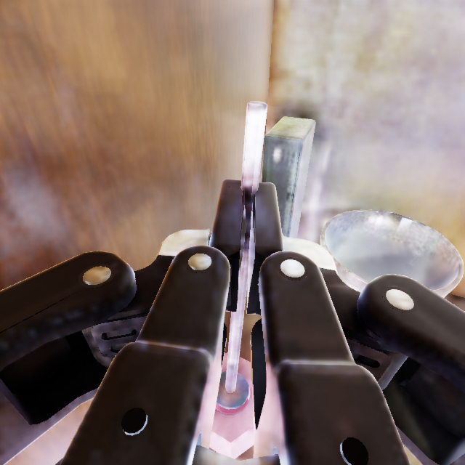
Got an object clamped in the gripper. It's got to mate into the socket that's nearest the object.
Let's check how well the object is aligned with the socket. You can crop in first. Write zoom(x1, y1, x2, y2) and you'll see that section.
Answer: zoom(120, 285, 300, 465)
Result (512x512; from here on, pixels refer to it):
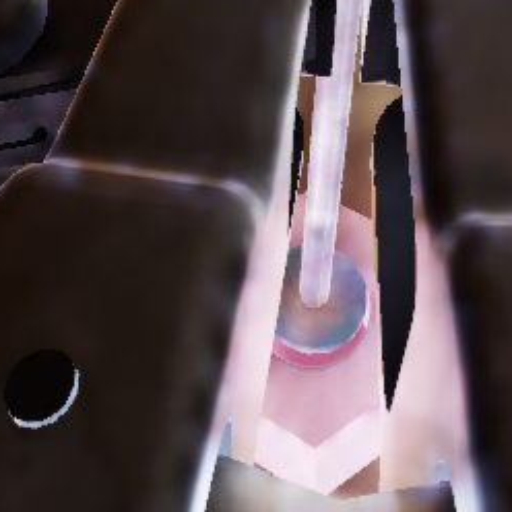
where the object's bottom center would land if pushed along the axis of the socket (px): [313, 304]
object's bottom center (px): [313, 299]
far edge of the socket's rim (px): [310, 246]
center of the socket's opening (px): [312, 303]
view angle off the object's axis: 29 deg
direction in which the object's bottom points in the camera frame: [-0.05, 0.83, 0.55]
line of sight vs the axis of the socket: 24 deg

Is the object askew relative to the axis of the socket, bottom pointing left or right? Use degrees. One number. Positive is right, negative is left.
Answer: -4

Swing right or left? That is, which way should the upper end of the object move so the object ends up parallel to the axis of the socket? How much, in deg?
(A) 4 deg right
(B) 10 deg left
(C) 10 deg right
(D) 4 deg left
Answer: D

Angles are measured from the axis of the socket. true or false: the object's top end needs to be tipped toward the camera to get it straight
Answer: true

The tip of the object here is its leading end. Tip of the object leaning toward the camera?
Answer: Yes
